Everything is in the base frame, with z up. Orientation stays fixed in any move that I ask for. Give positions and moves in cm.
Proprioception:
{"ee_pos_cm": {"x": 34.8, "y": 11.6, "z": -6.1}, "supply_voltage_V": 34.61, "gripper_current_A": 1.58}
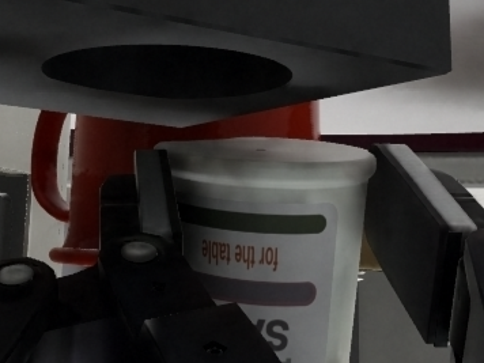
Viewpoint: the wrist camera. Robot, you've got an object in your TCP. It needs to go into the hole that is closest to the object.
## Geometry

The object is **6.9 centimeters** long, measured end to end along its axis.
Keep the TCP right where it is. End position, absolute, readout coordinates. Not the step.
{"x": 34.8, "y": 11.6, "z": -6.1}

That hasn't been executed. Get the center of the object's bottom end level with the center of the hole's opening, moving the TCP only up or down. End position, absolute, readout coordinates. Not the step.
{"x": 34.8, "y": 11.6, "z": -7.0}
